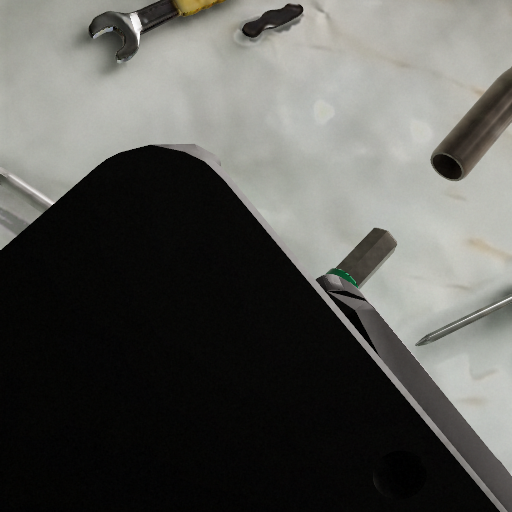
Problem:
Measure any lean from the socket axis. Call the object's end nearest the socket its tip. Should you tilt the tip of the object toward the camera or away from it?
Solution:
toward
